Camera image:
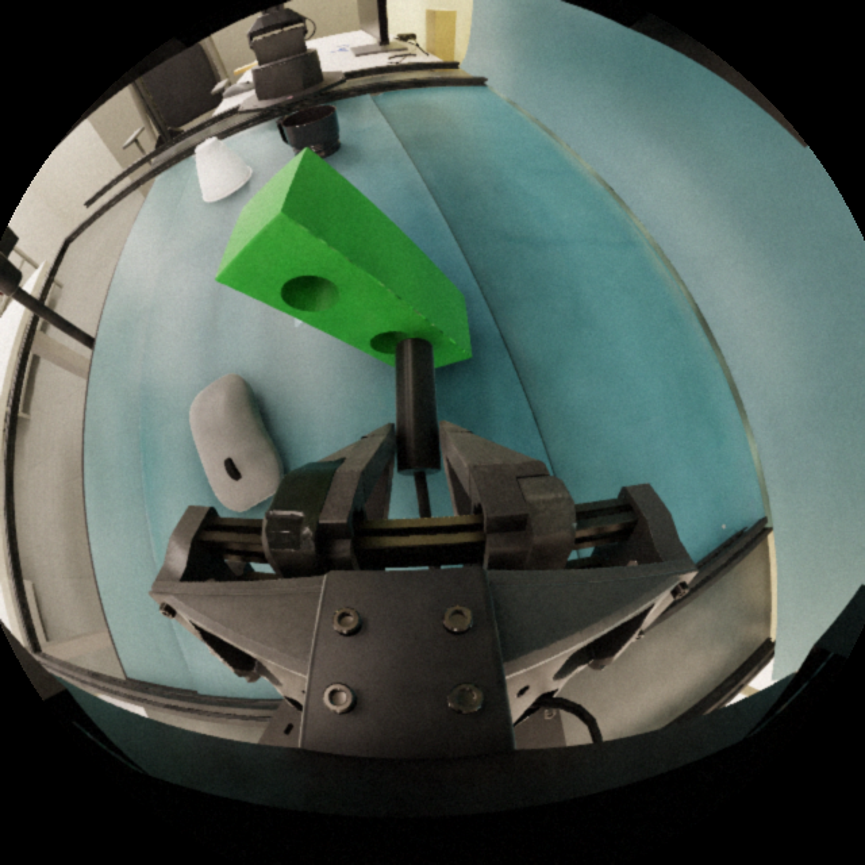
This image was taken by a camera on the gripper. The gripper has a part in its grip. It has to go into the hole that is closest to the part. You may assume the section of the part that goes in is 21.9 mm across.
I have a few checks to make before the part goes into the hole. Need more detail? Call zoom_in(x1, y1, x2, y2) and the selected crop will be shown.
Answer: zoom_in(290, 300, 520, 530)
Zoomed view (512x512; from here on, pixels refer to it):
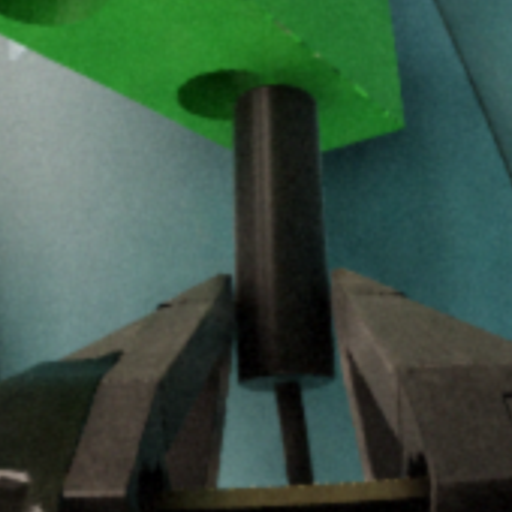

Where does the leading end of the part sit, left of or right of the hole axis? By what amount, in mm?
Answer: 12 mm right

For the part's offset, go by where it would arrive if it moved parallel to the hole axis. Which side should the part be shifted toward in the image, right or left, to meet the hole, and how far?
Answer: Left, 12 mm

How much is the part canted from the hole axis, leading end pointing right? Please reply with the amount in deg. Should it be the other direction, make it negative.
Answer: +1

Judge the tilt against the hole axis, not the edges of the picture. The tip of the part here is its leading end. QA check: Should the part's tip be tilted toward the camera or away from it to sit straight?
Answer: The tip should be tilted 5° toward the camera.

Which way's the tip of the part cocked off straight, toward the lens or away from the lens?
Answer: Away
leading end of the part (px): (275, 106)
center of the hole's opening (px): (229, 96)
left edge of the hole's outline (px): (176, 99)
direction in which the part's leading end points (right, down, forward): [-0.06, -0.95, 0.31]
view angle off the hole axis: 61°
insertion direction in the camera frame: [-0.06, -0.97, 0.22]
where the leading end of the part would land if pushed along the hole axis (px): (274, 93)
